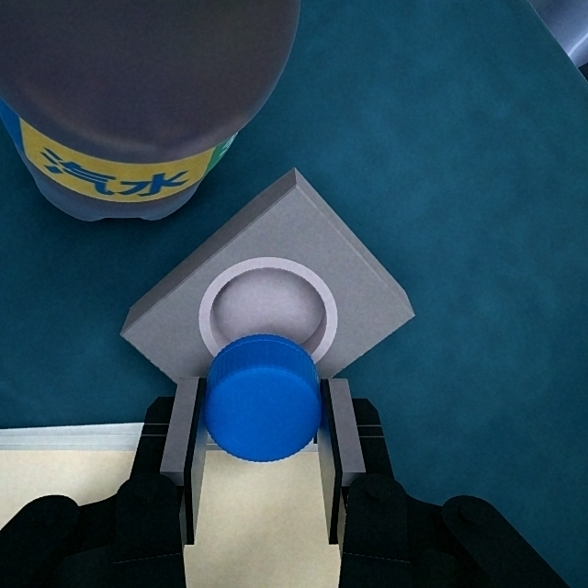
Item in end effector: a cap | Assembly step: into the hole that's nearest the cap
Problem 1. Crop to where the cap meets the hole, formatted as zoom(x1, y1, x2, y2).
zoom(110, 200, 410, 500)
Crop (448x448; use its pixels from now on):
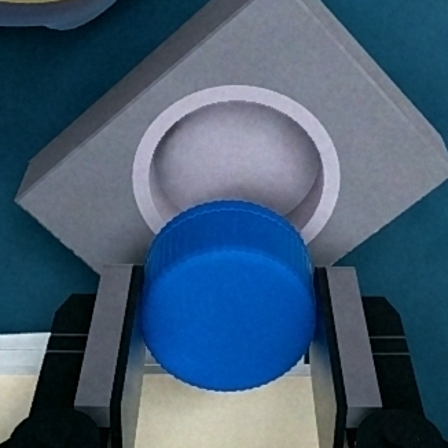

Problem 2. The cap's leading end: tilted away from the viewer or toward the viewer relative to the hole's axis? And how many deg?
0 degrees

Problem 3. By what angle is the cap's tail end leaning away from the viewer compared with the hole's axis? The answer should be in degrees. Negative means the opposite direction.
0

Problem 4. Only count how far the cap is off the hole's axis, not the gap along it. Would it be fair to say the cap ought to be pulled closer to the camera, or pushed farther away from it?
pulled

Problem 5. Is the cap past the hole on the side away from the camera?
Yes

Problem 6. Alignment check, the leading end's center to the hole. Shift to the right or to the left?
right

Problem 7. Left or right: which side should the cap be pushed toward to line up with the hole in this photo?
right
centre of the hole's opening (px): (236, 180)
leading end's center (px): (228, 272)
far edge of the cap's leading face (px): (227, 340)
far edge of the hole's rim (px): (235, 255)
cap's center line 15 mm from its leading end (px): (228, 320)
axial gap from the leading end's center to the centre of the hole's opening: 4.0 mm
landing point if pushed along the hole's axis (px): (228, 260)
